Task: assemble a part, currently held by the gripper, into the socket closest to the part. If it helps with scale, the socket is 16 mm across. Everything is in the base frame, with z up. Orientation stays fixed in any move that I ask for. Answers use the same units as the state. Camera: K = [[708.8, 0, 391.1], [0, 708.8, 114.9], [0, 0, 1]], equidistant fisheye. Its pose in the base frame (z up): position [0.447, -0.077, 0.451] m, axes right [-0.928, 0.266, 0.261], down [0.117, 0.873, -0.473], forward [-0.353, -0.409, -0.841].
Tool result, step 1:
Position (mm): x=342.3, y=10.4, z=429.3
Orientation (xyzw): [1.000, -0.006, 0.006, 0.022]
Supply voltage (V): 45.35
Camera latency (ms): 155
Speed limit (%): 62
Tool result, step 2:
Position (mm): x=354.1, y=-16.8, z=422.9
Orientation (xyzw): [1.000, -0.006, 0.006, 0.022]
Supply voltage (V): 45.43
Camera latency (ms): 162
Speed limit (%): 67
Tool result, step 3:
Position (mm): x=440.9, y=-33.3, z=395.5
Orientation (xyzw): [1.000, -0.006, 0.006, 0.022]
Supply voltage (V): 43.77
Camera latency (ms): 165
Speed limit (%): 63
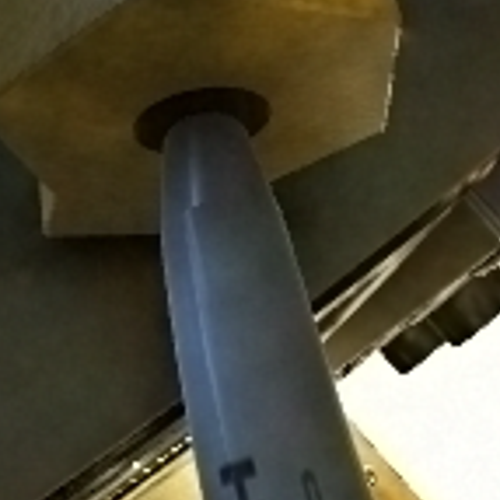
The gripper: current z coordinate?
395.5
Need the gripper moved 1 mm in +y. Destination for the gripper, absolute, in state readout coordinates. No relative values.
x=440.9, y=-32.3, z=395.5
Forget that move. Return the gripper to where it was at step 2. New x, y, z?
x=354.1, y=-16.8, z=422.9
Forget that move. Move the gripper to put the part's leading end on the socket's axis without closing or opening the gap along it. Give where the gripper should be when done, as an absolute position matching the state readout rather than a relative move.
x=440.6, y=-33.3, z=393.1
